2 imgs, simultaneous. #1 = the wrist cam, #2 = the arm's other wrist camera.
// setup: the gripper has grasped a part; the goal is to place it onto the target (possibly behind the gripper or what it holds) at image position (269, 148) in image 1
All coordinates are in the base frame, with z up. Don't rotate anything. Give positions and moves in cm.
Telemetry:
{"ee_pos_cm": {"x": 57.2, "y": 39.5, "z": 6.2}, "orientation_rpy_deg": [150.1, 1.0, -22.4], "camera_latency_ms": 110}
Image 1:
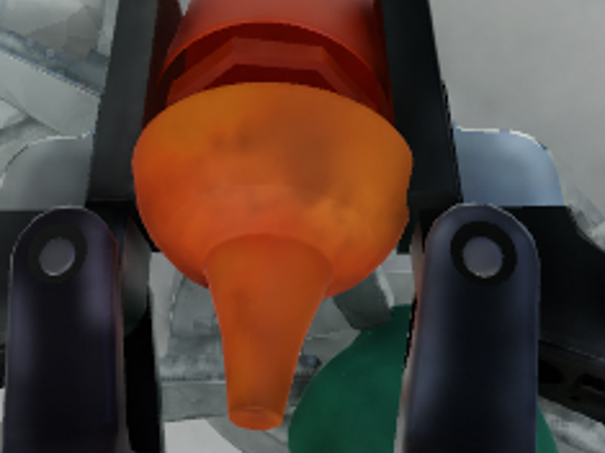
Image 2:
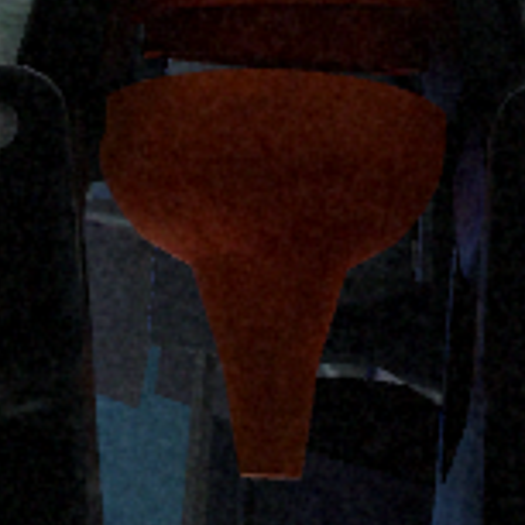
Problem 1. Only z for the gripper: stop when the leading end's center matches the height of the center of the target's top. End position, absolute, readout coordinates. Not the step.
{"x": 57.2, "y": 39.5, "z": 5.7}
